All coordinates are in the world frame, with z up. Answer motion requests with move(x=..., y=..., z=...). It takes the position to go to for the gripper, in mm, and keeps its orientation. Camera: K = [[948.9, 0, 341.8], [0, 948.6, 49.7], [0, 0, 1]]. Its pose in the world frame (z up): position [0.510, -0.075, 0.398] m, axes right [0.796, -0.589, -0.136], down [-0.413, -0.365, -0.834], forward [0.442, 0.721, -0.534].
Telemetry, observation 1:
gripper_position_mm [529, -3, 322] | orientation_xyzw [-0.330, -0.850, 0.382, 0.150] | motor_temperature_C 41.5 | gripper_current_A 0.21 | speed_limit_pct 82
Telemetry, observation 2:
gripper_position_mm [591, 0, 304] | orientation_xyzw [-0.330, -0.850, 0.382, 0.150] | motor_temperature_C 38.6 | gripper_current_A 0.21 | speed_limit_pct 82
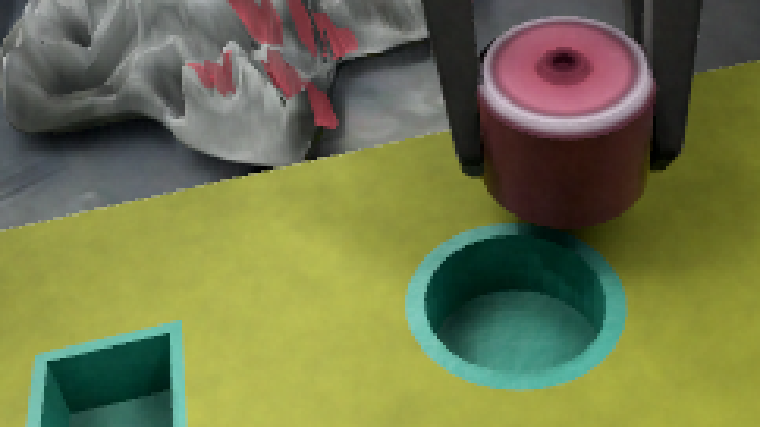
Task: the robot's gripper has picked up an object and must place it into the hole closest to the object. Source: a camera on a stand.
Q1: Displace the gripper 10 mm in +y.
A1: move(x=591, y=10, z=304)

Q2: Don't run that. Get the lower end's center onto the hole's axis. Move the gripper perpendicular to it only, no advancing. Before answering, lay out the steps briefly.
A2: Now at [591, 0, 304]
Move by [-18, -6, 0]
x: 591 - 18 = 573
y: 0 - 6 = -6
z: 304 + 0 = 304
Answer: move(x=573, y=-6, z=304)

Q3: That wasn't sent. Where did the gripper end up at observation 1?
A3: [529, -3, 322]
